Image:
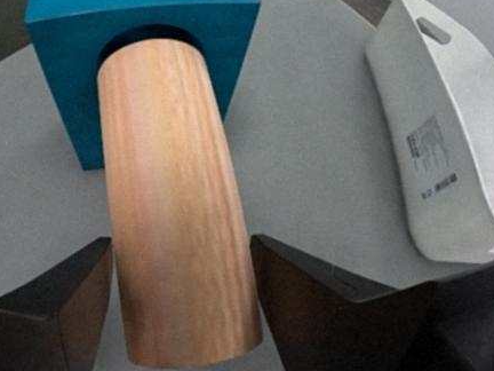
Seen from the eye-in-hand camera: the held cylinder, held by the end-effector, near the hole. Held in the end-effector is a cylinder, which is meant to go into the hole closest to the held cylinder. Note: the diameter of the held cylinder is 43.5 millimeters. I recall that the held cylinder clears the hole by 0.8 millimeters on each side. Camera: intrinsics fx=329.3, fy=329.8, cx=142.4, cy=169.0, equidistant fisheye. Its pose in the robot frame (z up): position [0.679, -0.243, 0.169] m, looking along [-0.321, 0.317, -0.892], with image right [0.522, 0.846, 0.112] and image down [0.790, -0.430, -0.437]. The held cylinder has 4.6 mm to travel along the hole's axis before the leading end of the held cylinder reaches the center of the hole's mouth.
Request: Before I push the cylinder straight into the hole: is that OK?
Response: No. Tilt the cylinder's tail end 5° toward the camera, pivoting on its leading end. Then guide it straight in.

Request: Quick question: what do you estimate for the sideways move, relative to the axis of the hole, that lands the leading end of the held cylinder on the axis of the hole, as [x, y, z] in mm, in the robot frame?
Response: [0.1, 0.3, 0.3]

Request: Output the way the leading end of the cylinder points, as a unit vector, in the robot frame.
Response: [-0.91, 0.40, 0.09]

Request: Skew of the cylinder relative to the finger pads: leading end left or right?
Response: left
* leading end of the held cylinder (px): (152, 75)
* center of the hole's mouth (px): (151, 66)
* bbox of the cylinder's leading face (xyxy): [97, 38, 204, 103]
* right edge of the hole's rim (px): (205, 57)
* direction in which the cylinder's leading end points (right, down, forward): [-0.13, -0.93, 0.34]
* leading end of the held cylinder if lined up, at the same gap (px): (152, 74)
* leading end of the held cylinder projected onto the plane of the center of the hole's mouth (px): (150, 66)
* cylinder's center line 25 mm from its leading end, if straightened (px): (161, 127)
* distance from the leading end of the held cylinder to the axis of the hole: 0.4 mm
